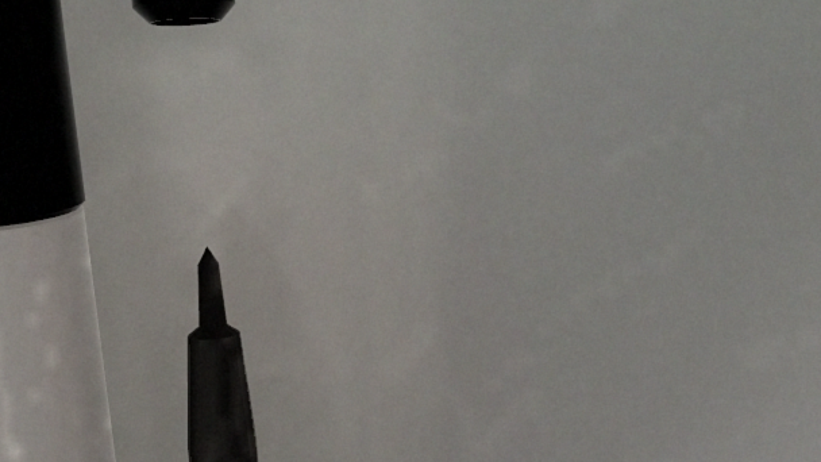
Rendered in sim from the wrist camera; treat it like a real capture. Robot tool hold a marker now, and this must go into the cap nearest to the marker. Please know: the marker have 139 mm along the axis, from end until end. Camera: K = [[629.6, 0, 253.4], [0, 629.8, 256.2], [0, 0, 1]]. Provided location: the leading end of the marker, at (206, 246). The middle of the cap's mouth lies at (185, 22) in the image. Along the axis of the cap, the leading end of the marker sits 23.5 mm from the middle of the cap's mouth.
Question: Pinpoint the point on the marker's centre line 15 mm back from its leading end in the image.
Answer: (217, 376)
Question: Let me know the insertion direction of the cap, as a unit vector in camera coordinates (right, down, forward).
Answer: [-0.05, -0.96, -0.26]
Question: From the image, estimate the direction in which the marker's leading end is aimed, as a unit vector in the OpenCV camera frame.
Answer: [-0.07, -0.99, -0.09]
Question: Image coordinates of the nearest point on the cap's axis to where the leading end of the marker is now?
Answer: (201, 250)
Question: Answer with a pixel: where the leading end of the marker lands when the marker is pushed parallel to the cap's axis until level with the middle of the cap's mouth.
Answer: (190, 23)
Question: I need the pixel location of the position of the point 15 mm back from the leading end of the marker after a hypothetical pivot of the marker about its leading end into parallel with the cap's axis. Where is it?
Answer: (215, 368)
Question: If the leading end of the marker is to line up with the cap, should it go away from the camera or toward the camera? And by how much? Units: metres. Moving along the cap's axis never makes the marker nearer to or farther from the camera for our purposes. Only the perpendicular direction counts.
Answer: 0.002 m toward
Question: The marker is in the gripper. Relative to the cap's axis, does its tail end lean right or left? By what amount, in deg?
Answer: 0.3 deg right
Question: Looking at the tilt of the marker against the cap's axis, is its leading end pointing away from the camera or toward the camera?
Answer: away
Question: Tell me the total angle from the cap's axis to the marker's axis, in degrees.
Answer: 10.0
